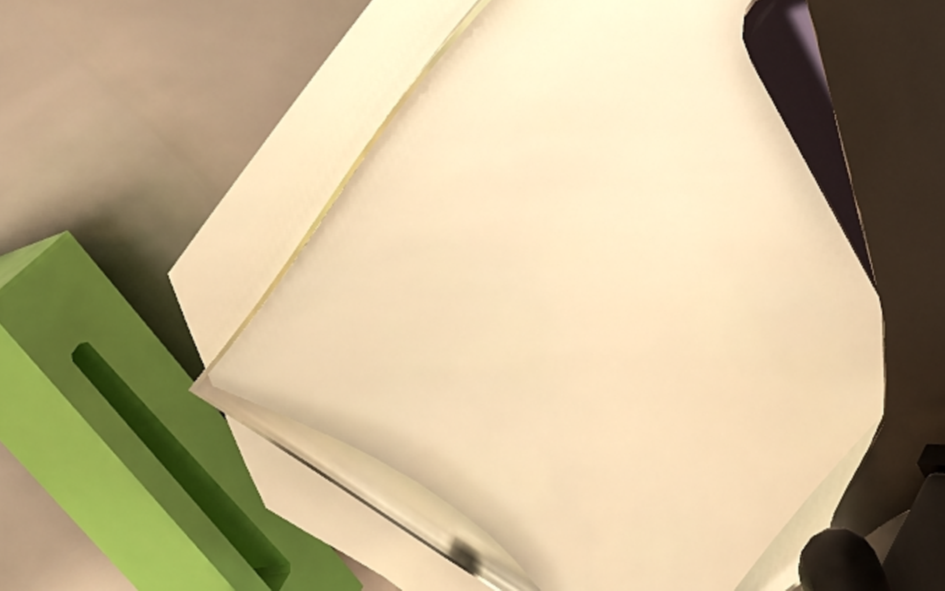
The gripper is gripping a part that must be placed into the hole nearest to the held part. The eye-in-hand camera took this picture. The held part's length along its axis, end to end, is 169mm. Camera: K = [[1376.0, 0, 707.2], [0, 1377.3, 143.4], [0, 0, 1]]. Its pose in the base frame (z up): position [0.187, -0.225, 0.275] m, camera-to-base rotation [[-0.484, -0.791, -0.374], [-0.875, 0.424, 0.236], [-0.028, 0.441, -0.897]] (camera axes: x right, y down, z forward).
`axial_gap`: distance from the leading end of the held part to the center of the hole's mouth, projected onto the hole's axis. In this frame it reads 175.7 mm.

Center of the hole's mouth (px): [187, 467]
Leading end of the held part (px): [828, 191]
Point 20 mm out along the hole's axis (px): [243, 456]
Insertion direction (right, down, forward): [-0.81, 0.25, 0.52]
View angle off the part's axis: 66°
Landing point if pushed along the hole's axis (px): [172, 368]
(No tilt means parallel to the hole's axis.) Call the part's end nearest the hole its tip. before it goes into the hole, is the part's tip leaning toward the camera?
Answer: yes
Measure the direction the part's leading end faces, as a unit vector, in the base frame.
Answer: [0.02, 0.96, -0.28]
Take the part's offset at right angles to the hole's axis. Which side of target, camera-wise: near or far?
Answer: Far.
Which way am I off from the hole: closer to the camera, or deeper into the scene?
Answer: Deeper into the scene.
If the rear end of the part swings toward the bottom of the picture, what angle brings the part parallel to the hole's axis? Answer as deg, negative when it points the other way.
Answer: 1
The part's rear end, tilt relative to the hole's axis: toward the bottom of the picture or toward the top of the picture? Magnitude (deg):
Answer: 1° up
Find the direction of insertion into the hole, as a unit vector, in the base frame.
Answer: [0.00, 0.94, -0.34]
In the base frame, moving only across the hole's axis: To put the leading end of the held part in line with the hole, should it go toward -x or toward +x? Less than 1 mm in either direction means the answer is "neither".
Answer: -x
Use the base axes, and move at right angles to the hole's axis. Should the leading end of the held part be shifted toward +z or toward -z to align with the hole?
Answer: +z
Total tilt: 3°
